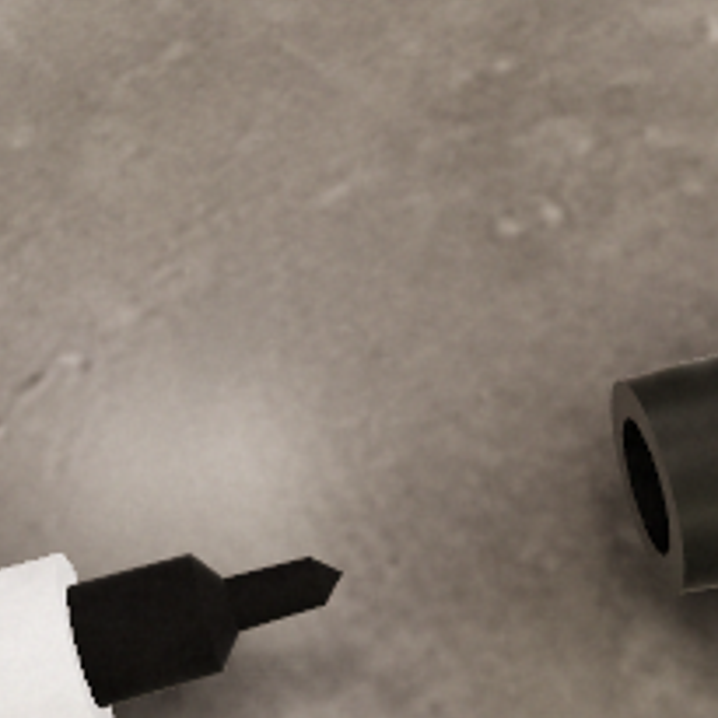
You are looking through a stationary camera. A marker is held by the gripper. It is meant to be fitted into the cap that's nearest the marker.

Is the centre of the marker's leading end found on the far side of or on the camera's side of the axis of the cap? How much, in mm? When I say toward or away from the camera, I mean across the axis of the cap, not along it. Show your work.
Leading end at [343, 573], cap at [645, 486]
Gap along the axis ≈ 23.4 mm
Pushed straight in, it lands at [646, 507]
Its miss has a component of 4.7 px away from the camera
Scale that way ≈ 2.74 px/mm
Offset = 4.7 / 2.74 = 1.7 mm
Answer: Far side, 1.7 mm
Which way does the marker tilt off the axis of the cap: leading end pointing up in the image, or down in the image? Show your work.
Leading end at [343, 573]
20 mm back along its center line: [97, 642]
If it were straight, that would be at [95, 627]
The difference has a component of 15.4 px down in the image
At about 12.83 px/mm, that's 15.4 / 12.83 = 1.2 mm
Its tail end leans asin(1.2 / 20) = 3° that way, so its leading end points up in the image
Answer: Up
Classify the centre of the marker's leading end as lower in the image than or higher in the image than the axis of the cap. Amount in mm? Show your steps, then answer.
Leading end at [343, 573], cap at [645, 486]
Gap along the axis ≈ 23.4 mm
Pushed straight in, it lands at [646, 507]
Its miss has a component of 20.7 px down in the image
Scale that way ≈ 13.46 px/mm
Offset = 20.7 / 13.46 = 1.5 mm
Answer: Lower, 1.5 mm
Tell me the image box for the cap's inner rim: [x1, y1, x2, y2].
[622, 417, 670, 556]
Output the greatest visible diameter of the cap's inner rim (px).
144 px
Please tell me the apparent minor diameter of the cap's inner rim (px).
29 px
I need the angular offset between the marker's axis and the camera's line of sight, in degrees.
88°
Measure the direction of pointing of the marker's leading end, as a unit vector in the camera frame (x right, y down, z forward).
[0.96, -0.28, -0.06]
